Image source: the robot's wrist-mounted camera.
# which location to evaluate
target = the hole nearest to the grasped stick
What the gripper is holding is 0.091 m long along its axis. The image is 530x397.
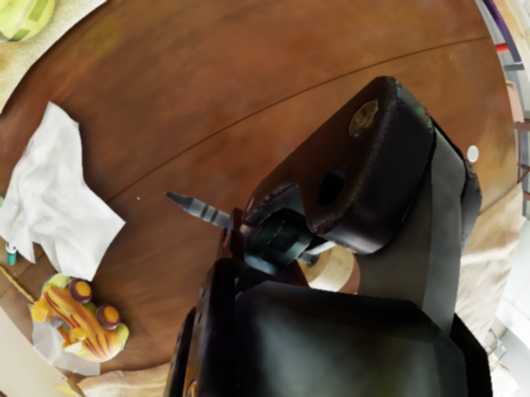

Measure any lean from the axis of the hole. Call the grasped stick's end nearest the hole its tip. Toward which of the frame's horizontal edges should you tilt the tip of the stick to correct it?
Toward the bottom edge
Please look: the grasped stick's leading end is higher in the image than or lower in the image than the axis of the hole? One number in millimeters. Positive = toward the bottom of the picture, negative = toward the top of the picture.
0.2
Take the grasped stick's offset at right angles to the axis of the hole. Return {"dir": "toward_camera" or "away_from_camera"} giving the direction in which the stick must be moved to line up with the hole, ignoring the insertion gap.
{"dir": "away_from_camera"}
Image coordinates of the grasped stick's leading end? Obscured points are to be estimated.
(311, 258)
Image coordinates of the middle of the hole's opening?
(313, 258)
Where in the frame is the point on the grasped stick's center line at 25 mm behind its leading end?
(276, 243)
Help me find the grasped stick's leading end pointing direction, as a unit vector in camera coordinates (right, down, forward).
[0.87, 0.43, 0.24]
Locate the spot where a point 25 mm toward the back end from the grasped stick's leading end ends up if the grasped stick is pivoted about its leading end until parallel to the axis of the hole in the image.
(278, 239)
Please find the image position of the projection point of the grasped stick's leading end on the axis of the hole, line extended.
(309, 256)
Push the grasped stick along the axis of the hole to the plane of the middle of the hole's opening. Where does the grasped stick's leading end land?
(315, 260)
